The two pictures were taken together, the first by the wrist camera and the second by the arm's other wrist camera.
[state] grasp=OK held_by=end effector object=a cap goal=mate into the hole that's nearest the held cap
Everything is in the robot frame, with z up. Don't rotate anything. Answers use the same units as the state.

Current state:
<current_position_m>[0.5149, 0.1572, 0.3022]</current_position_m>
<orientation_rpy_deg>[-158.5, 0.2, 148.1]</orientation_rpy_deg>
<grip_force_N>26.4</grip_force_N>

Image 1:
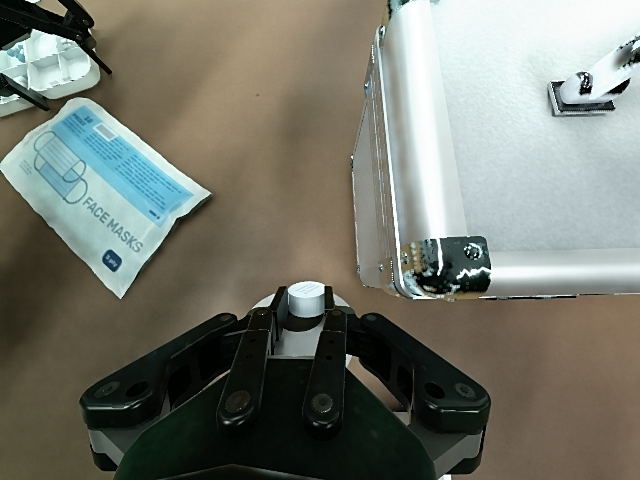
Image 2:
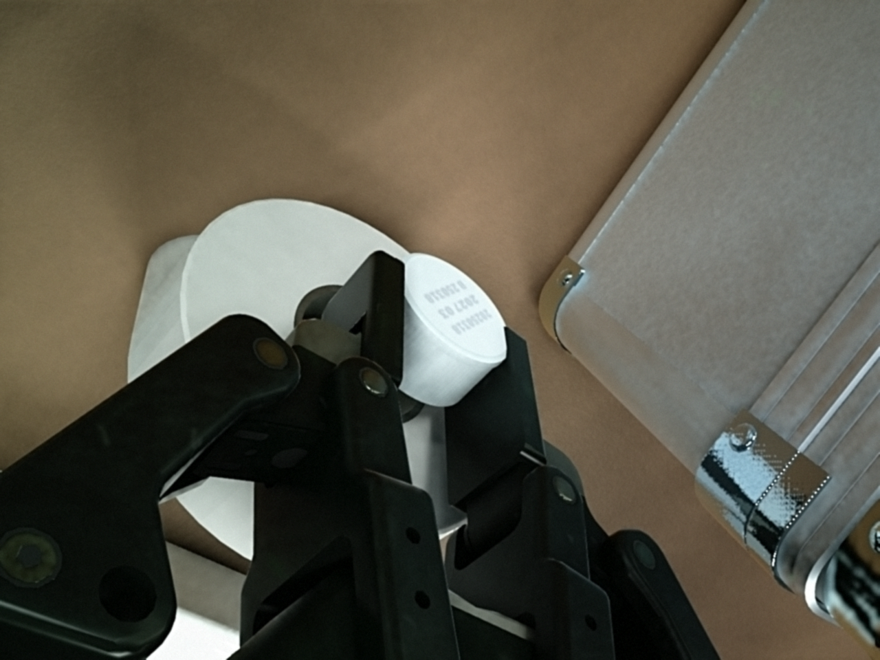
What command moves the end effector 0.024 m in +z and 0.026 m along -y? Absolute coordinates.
[0.5149, 0.1312, 0.3262]
